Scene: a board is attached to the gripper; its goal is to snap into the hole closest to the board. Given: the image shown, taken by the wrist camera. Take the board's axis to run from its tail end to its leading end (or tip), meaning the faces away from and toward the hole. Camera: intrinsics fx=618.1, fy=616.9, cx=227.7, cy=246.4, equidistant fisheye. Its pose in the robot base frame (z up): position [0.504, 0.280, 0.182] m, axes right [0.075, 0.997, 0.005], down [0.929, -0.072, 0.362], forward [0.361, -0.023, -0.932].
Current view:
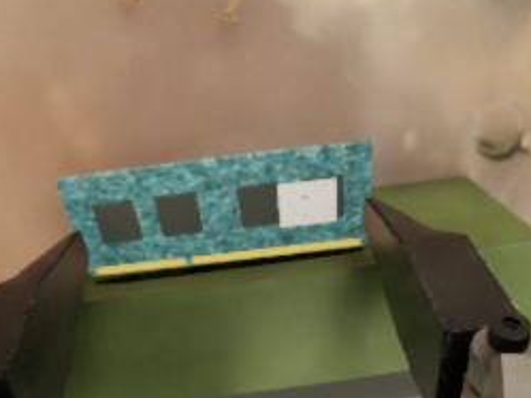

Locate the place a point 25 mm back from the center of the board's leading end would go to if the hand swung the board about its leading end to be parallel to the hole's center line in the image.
x=212, y=159
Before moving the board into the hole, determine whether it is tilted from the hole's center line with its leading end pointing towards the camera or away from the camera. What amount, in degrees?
away, 23 degrees
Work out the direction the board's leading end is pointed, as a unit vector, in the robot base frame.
[0.92, 0.05, -0.39]
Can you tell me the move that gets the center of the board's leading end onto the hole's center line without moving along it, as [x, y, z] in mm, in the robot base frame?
[-0.1, 0.8, -0.3]
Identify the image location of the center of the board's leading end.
x=228, y=259
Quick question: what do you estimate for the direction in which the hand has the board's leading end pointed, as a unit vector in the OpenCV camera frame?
[0.12, 0.71, 0.69]
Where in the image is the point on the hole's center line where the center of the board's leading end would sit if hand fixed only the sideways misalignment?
x=231, y=259
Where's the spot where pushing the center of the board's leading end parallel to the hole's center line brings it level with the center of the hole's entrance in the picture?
x=229, y=266
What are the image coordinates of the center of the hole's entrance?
x=232, y=265
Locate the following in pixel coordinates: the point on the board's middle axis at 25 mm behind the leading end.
x=214, y=178
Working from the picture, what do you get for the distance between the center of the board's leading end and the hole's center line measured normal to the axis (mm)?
1 mm
